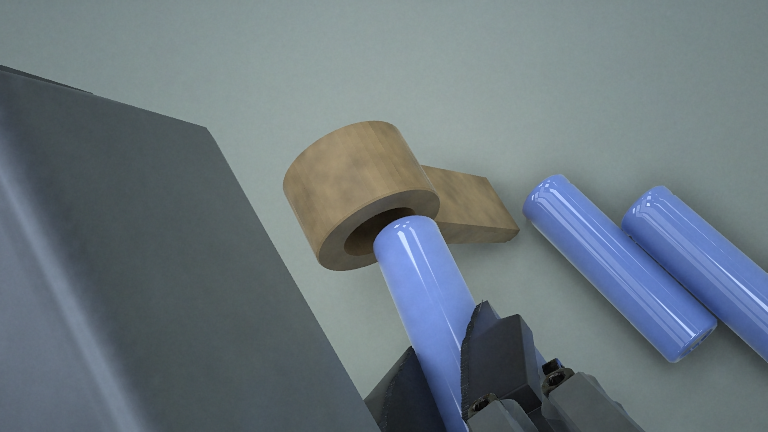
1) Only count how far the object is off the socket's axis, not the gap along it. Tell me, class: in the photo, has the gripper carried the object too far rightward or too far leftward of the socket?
It has carried it too far rightward.

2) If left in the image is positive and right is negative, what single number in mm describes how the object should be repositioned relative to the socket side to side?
+5.0 mm

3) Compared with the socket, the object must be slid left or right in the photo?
Left

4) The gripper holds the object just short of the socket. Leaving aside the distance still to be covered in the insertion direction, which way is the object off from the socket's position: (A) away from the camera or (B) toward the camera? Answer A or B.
B

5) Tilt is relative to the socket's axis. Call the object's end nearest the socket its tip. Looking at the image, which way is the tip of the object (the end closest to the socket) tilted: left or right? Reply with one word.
right

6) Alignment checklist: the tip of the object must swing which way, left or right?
left

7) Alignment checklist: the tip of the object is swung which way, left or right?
right

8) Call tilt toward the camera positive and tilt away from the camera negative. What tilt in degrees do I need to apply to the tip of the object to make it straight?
+14°

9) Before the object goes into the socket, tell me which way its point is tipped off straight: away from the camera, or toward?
Away
